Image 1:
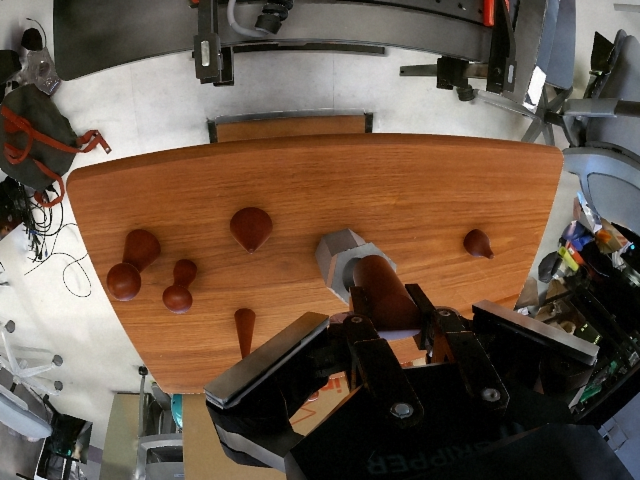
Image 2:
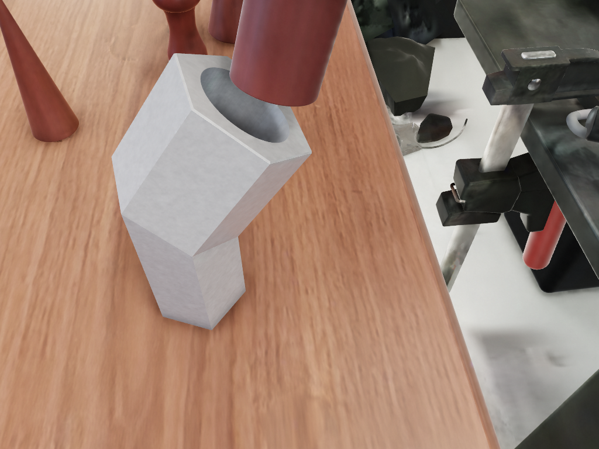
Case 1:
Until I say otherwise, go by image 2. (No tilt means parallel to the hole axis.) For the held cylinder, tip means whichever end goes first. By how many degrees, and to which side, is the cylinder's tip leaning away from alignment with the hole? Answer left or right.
22 degrees, right

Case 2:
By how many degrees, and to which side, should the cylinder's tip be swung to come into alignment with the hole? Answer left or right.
22 degrees, left

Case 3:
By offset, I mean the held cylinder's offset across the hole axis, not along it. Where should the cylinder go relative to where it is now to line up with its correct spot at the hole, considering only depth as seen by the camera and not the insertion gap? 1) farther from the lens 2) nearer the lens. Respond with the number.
1

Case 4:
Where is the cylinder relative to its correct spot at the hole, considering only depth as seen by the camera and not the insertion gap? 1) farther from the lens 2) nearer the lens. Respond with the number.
2

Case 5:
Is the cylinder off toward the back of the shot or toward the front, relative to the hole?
Toward the front

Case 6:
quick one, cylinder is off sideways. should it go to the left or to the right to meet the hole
to the left
